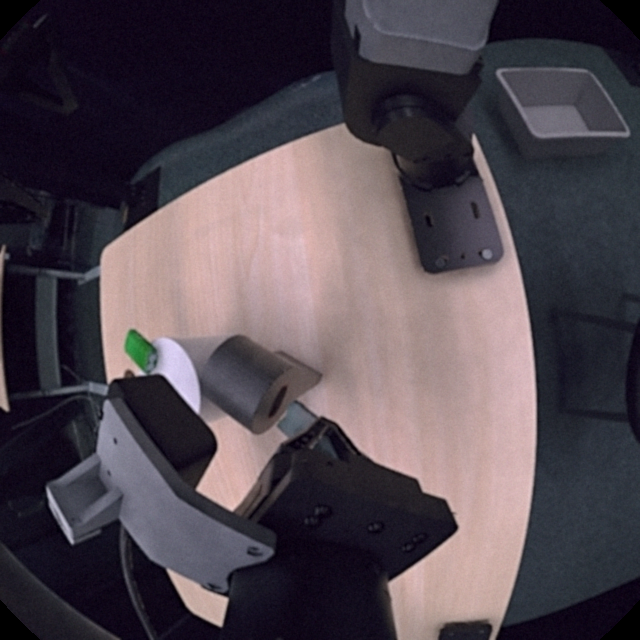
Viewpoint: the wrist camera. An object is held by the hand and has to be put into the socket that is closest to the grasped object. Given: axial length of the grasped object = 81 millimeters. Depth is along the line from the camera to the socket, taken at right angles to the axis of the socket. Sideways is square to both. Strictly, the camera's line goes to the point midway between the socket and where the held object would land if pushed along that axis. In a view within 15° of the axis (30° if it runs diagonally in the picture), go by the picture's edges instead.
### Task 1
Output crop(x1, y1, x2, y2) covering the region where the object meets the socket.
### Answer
crop(230, 350, 390, 510)
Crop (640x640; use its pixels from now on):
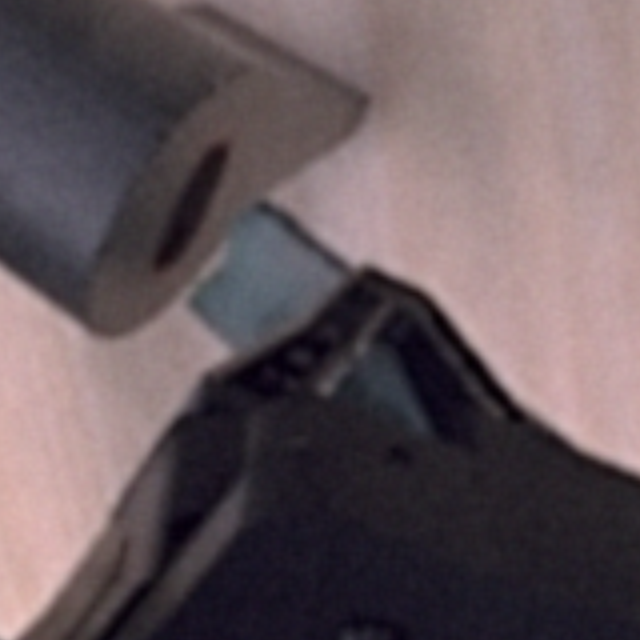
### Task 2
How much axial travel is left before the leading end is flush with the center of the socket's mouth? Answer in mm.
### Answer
9.7 mm
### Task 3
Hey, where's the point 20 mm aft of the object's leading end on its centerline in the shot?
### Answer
[315, 330]
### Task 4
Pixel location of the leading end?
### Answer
[228, 252]
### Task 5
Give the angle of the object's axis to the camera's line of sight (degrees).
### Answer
73°
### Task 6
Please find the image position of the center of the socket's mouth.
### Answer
[192, 208]
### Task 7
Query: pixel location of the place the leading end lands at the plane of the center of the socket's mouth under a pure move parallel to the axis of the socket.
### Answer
[182, 222]
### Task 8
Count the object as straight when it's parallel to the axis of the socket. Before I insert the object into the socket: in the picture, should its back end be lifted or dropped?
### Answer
Lifted
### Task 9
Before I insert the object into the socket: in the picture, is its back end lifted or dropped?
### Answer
Dropped
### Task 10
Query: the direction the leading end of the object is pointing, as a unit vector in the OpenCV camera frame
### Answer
[-0.74, -0.54, 0.40]
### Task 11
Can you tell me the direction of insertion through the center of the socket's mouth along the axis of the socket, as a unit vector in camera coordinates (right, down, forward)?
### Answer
[-0.84, -0.42, 0.34]
